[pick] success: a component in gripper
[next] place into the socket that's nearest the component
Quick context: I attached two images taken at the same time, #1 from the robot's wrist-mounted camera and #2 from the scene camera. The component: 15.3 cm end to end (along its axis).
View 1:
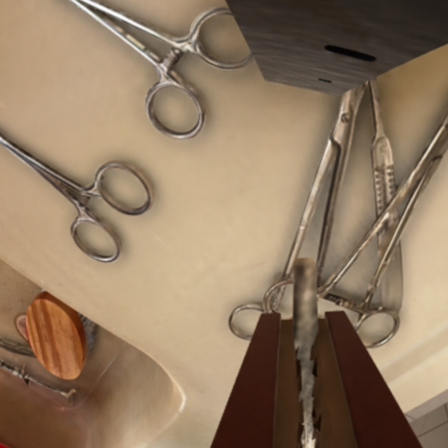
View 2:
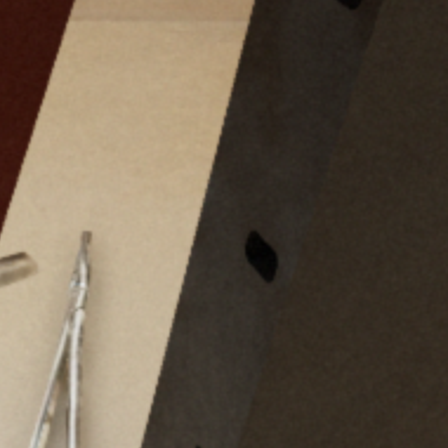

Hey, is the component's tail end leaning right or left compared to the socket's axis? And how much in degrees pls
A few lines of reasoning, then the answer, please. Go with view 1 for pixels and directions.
Leading end at (304, 258)
30 mm back along its center line: (306, 409)
If it were straight, that would be at (265, 417)
The difference has a component of 38.1 px right
At about 5.61 px/mm, that's 38.1 / 5.61 = 6.8 mm
Its tail end leans asin(6.8 / 30) = 13° that way, so its leading end points left
Answer: 13° right
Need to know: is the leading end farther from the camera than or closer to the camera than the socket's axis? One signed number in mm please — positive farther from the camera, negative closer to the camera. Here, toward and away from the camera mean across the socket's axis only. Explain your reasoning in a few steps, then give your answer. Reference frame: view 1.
View 1: leading end at (304, 258), socket at (350, 53)
View 2: leading end at (32, 262), socket at (261, 256)
Let g be the gap along the axis, d the offset away from view 1's camera, and s the offset to the right in view 1
s ≈ 0.4 mm
In view 1 it looks 27.6 mm out along the axis: 0.98 g + 0.22 d = 27.6
In view 2 it looks -1.7 mm across the axis (down is positive): 0.87 d + 0.5 s = -1.7
Solving: g = 28.7 mm, d = -2.2 mm
Answer: -2.2
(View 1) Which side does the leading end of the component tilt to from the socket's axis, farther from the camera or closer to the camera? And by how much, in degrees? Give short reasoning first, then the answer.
If it were straight, the component would be seen about 109° from end-on
It's seen about 115° from end-on
Its tail end leans 115 - 109 = 6° farther from the camera, so its leading end points closer to the camera
Answer: 6° closer
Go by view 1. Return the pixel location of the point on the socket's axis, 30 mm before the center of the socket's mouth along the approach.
(301, 261)
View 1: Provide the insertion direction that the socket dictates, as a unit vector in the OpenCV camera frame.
[0.21, -0.90, -0.37]
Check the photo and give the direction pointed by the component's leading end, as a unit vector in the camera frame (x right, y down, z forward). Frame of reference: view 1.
[-0.03, -0.89, -0.46]
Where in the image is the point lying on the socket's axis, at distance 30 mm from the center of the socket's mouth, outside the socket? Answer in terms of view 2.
(18, 279)
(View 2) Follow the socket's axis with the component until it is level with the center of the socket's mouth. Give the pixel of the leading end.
(266, 241)
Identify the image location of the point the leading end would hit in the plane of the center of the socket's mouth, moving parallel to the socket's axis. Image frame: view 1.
(354, 50)
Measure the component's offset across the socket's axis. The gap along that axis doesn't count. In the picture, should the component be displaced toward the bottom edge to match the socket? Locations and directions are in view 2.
Yes
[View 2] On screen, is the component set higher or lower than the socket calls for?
higher
